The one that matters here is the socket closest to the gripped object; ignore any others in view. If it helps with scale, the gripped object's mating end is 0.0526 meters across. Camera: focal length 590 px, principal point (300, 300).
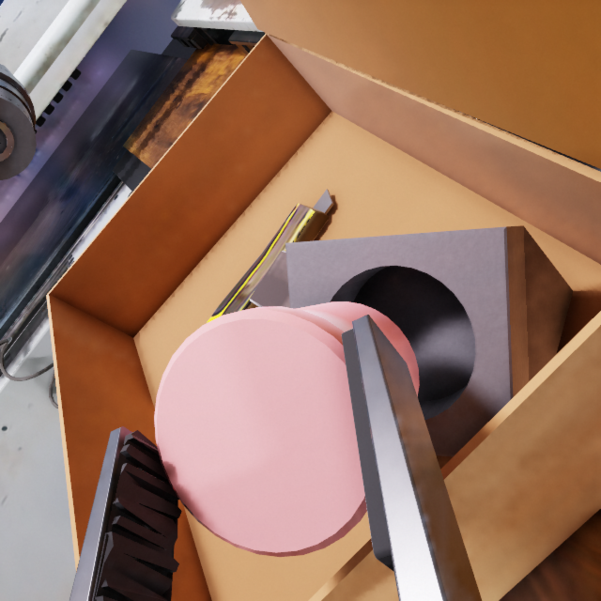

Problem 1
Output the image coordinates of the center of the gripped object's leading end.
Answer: (343, 376)
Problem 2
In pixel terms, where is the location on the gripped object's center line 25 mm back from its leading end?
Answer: (321, 391)
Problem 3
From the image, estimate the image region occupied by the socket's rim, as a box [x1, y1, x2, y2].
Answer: [320, 265, 475, 423]
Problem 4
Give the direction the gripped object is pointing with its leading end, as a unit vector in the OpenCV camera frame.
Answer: [0.33, -0.07, 0.94]
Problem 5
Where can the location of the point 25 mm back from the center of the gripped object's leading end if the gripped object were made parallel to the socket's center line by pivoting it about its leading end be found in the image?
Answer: (312, 395)
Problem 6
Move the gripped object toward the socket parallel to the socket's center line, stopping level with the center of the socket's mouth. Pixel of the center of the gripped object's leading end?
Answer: (347, 373)
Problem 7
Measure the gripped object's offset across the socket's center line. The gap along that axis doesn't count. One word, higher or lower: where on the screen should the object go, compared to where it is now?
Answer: higher
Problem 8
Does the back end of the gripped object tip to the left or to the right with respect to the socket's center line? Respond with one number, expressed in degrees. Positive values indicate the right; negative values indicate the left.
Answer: +6
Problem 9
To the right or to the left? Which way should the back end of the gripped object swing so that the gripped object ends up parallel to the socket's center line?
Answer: left
